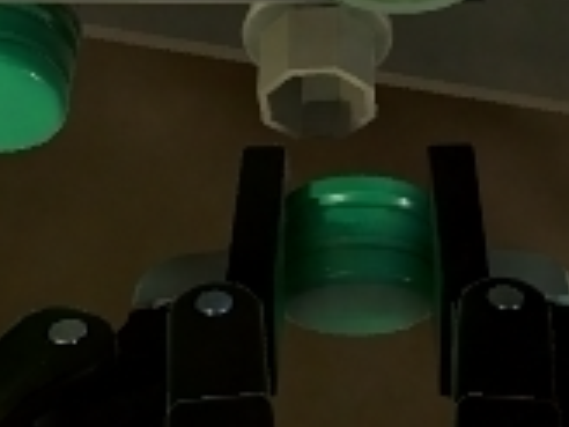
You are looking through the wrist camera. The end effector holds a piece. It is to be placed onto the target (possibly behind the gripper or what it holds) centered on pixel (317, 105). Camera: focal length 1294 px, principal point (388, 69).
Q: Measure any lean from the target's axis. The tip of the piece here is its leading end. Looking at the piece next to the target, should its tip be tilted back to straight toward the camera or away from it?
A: Its tip should be tilted back away from the camera.
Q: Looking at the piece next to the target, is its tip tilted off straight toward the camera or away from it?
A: Its tip is tilted off toward the camera.
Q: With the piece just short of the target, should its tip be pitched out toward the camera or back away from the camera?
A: Back away from the camera
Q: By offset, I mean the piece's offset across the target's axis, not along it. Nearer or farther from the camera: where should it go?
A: nearer
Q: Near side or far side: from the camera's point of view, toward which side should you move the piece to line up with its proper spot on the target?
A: Near side
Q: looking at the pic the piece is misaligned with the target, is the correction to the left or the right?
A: to the left
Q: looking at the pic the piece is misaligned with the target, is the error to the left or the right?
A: to the right
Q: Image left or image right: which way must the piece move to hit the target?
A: Image left
